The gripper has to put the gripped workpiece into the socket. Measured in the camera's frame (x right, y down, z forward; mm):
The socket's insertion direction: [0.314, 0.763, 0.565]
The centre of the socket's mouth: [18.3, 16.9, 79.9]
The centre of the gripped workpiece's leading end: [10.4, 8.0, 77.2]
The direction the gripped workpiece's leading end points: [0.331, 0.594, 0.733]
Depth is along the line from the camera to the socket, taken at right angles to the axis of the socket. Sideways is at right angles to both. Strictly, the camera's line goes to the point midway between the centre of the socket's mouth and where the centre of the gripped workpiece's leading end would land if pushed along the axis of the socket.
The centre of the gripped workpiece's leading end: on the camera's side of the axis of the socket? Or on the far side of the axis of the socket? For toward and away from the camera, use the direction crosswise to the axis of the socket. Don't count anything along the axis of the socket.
Far side

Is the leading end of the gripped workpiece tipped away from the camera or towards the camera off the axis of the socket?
Away

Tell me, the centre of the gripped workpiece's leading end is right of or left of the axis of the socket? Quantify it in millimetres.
4.6 mm left
